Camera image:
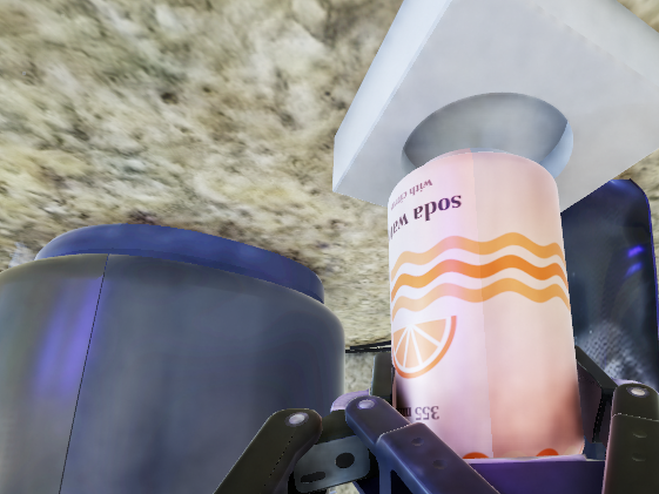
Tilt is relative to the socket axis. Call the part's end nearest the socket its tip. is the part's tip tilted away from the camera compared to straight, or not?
no
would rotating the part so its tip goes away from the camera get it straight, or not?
yes
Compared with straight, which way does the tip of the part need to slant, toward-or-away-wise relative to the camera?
Away from the camera
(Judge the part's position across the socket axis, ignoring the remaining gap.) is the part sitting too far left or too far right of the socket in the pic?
too far left
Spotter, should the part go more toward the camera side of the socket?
No
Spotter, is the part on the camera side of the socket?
Yes
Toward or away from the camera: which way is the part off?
Toward the camera
